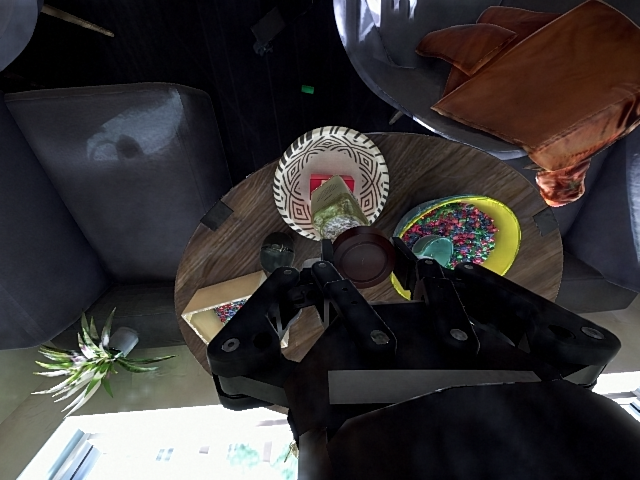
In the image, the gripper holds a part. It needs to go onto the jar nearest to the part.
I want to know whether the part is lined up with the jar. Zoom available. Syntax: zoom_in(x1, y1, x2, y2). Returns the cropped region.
zoom_in(300, 180, 420, 300)
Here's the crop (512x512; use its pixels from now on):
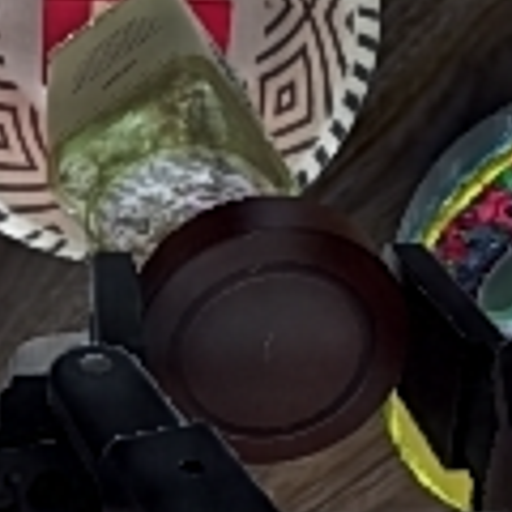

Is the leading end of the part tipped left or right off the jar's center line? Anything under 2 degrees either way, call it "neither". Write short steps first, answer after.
Leading end at [257, 315]
10 mm back along its center line: [269, 347]
If it were straight, that would be at [269, 347]
The difference has a component of 0.1 px left
At about 6.29 px/mm, that's 0.1 / 6.29 = 0.0 mm
Its back end leans asin(0.0 / 10) = 0° that way
=> neither

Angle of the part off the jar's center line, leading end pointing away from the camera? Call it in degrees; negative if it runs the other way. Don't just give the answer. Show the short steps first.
If it were straight, the part would be seen about 34° from end-on
It's seen about 34° from end-on
Its back end leans 34 - 34 = 0°
=> 0

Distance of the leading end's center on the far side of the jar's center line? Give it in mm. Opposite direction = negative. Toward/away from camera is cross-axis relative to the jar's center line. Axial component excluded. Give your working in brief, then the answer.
Leading end at [257, 315], jar at [186, 238]
Gap along the axis ≈ 26.7 mm
Pushed straight on, it lands at [232, 242]
Its miss has a component of 16.6 px away from the camera
Scale that way ≈ 4.52 px/mm
Offset = 16.6 / 4.52 = 3.7 mm
=> 3.7
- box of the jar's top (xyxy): [88, 146, 285, 322]
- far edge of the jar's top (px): [212, 318]
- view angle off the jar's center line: 28 degrees
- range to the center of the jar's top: 19.0 cm
